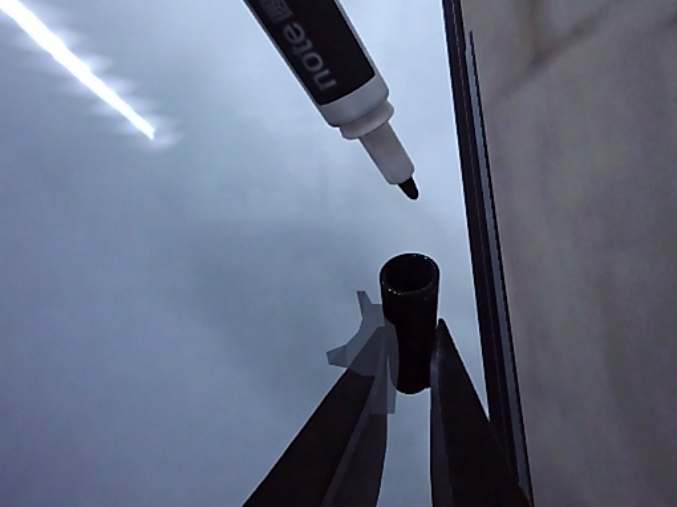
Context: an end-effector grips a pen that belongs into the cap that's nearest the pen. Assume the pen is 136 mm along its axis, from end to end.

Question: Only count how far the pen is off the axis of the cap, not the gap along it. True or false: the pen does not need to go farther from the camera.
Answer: True
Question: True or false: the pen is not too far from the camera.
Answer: False
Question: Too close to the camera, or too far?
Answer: Too far.
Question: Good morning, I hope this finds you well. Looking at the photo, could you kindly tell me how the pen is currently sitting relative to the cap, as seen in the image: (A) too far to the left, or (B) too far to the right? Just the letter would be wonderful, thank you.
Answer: B
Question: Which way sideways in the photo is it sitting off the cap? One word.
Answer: right
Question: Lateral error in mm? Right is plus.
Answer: 2 mm
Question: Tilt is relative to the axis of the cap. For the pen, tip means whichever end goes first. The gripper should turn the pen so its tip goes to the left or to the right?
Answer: So the tip goes to the left.
